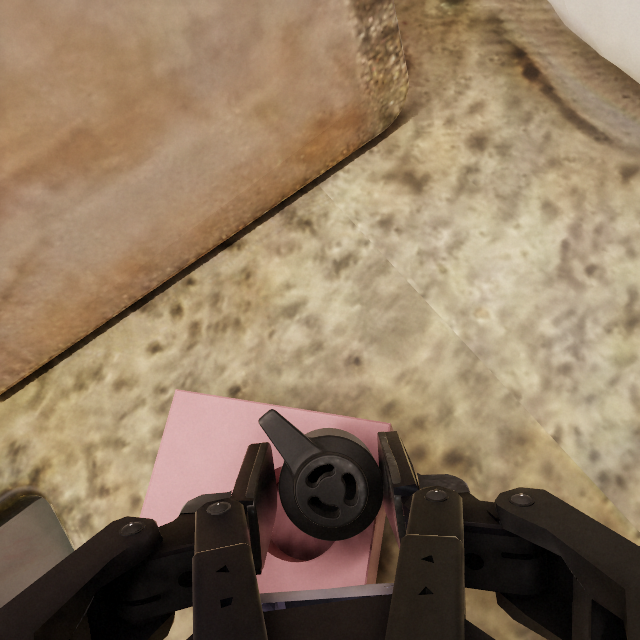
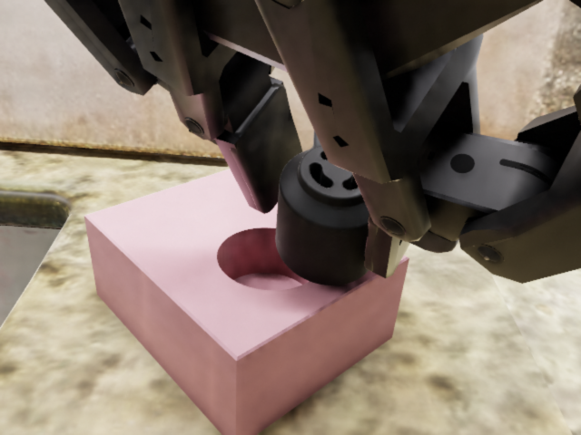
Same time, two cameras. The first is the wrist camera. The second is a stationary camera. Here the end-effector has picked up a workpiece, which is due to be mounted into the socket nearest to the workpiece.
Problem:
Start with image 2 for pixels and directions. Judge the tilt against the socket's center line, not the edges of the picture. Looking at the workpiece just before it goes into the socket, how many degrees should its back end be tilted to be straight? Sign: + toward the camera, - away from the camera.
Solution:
-18.1°
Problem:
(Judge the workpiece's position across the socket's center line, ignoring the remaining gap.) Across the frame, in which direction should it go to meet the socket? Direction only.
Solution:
left
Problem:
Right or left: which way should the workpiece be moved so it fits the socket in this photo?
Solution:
left
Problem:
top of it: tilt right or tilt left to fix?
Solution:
left
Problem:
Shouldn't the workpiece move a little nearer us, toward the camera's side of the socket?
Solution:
Yes
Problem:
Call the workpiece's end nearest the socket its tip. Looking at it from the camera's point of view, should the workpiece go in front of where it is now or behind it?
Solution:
front
